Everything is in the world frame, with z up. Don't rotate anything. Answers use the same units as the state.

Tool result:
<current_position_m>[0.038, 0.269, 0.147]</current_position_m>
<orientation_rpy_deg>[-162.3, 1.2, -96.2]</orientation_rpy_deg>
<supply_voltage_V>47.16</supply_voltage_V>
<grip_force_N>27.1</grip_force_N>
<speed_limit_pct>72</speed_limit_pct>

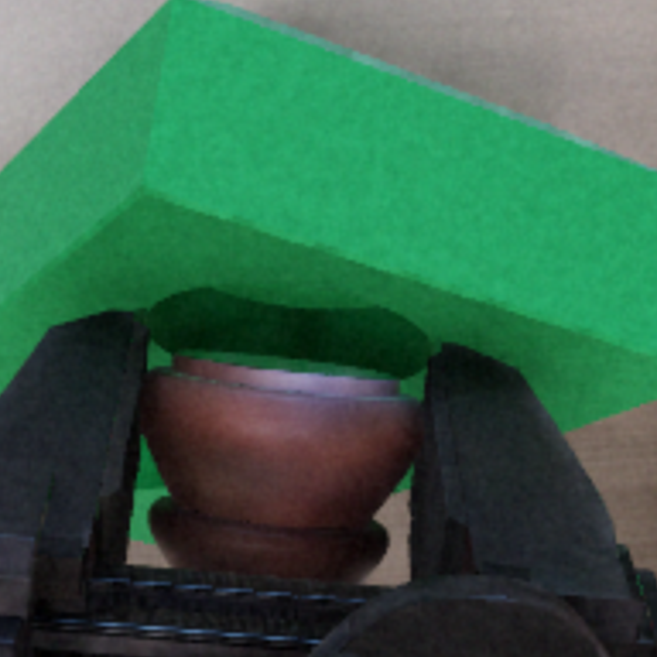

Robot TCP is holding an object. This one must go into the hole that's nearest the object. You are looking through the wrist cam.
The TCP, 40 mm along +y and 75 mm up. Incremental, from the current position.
[0.000, 0.040, 0.075]
